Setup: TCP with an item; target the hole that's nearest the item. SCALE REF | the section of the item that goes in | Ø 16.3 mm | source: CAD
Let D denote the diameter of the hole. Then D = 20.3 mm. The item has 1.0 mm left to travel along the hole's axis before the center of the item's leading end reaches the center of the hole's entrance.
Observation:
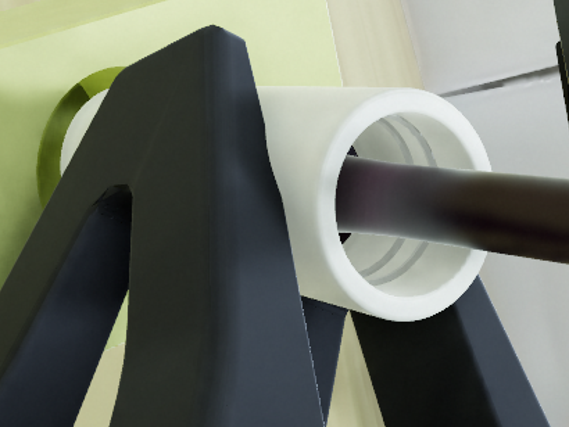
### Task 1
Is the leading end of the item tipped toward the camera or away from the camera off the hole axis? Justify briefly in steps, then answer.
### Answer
If it were straight, the item would be seen about 35° from end-on
It's seen about 31° from end-on
Its tail end leans 35 - 31 = 4° toward the camera, so its leading end points away from the camera
Answer: Away

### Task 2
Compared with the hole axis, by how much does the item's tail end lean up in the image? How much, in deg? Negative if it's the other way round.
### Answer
1

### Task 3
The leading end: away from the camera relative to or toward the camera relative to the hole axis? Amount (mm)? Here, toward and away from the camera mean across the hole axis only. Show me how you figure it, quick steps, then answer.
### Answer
Leading end at [128, 163], hole at [122, 166]
Gap along the axis ≈ 1.0 mm
Pushed straight in, it lands at [122, 162]
Its miss has a component of 1.0 px toward the camera
Scale that way ≈ 8.15 px/mm
Offset = 1.0 / 8.15 = 0.1 mm
Answer: Toward, 0.1 mm

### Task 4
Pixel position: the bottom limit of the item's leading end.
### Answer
[115, 242]

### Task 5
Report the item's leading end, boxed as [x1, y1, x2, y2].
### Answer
[58, 84, 194, 242]

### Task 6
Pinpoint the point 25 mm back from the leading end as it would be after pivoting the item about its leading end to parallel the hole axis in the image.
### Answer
[297, 194]
